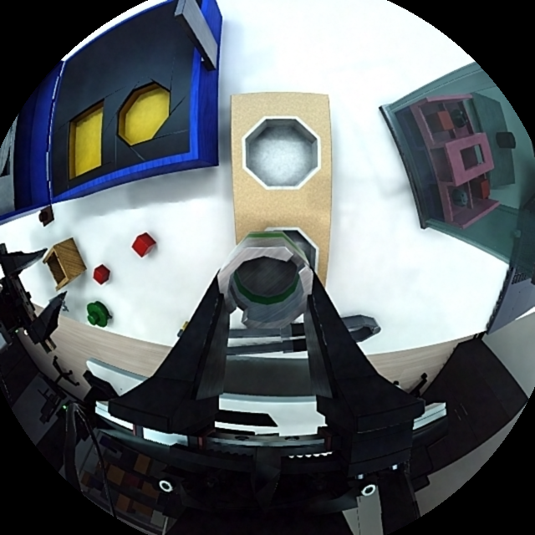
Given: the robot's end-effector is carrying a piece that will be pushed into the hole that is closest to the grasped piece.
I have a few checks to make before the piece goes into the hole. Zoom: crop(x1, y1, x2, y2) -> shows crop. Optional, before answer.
crop(200, 180, 360, 340)
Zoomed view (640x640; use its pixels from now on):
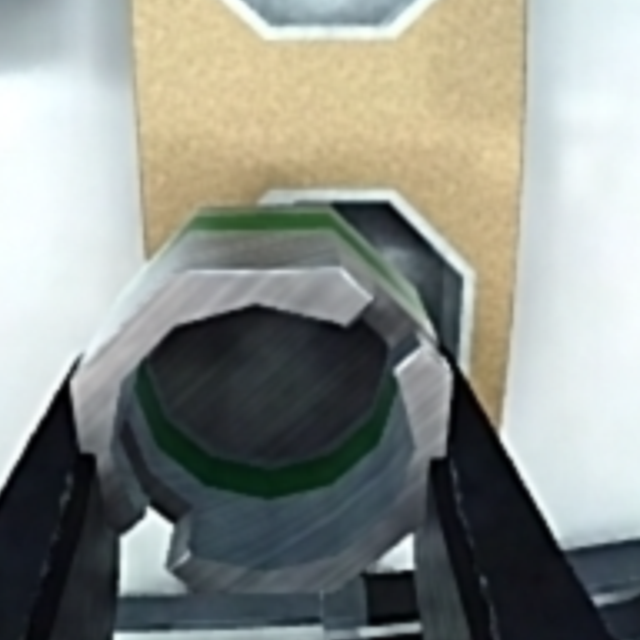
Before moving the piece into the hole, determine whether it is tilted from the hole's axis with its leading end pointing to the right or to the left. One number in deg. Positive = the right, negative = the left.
0
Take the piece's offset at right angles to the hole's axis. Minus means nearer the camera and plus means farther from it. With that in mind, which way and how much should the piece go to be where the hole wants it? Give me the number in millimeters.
+4.6 mm
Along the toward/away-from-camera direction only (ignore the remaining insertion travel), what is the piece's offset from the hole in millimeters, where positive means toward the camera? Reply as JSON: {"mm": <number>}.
{"mm": 4.6}
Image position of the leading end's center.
(268, 345)
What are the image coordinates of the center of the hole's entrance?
(332, 329)
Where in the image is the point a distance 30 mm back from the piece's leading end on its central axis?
(261, 450)
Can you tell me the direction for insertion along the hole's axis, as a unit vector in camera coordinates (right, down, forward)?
[0.03, -0.39, 0.92]
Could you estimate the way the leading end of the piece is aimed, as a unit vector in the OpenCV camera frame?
[0.02, -0.39, 0.92]
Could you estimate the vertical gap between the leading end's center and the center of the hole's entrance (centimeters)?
1.80 cm
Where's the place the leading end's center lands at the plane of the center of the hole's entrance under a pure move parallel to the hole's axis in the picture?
(272, 304)
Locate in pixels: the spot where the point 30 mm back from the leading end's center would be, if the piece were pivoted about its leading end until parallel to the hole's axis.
(258, 449)
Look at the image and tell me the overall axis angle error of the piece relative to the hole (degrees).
0°
